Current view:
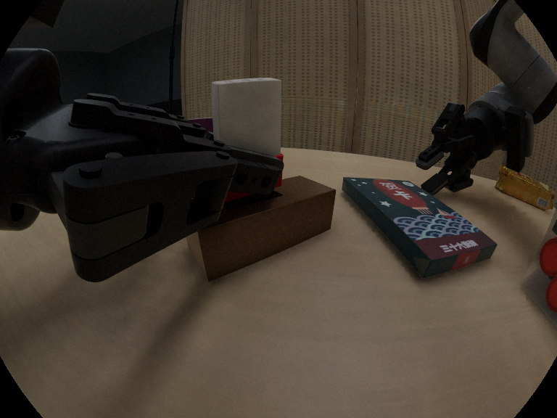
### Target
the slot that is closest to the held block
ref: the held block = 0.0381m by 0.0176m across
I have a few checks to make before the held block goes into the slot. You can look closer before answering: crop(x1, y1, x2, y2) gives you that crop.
crop(130, 40, 350, 260)
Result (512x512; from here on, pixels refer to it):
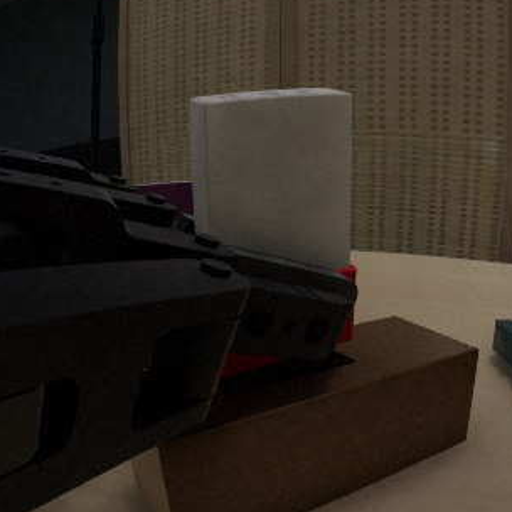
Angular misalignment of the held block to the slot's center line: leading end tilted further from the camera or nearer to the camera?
Further
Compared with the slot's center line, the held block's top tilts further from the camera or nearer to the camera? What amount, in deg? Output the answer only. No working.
14 degrees nearer
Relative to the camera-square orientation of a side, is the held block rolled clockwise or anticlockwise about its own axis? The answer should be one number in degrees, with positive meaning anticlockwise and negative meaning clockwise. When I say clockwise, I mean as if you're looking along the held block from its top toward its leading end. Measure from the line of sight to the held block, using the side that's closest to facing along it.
22
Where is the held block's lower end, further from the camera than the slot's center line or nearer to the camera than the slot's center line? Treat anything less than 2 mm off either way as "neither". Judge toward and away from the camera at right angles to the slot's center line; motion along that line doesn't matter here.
neither
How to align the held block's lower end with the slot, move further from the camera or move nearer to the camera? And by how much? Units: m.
0.0011 m nearer
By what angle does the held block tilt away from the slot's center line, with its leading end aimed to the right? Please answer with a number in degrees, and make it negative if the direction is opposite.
1
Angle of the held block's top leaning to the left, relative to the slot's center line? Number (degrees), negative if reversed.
1
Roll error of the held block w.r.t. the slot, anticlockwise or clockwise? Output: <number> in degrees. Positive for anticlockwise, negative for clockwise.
-7
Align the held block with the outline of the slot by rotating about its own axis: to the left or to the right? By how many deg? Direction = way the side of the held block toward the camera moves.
7 degrees right
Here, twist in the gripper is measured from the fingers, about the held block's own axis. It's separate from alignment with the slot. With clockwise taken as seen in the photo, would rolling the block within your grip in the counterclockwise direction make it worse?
No
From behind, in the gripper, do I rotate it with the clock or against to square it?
against
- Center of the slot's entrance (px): [278, 366]
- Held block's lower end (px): [277, 341]
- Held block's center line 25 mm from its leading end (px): [273, 257]
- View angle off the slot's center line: 67 degrees
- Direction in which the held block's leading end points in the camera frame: [-0.04, 0.77, 0.64]
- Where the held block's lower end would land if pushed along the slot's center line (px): [277, 364]
